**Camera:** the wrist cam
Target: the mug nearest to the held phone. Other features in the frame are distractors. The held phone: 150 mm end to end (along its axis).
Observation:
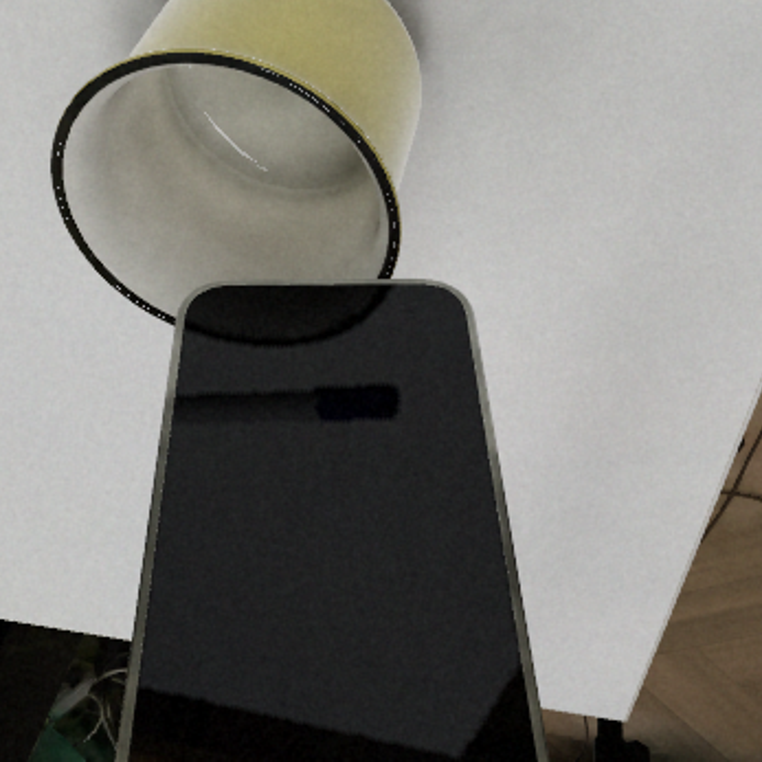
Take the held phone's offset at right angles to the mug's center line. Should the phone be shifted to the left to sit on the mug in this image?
Yes
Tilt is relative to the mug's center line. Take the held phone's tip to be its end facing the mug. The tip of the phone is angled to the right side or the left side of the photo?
It is angled to the left side.
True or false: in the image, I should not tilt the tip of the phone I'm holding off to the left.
True
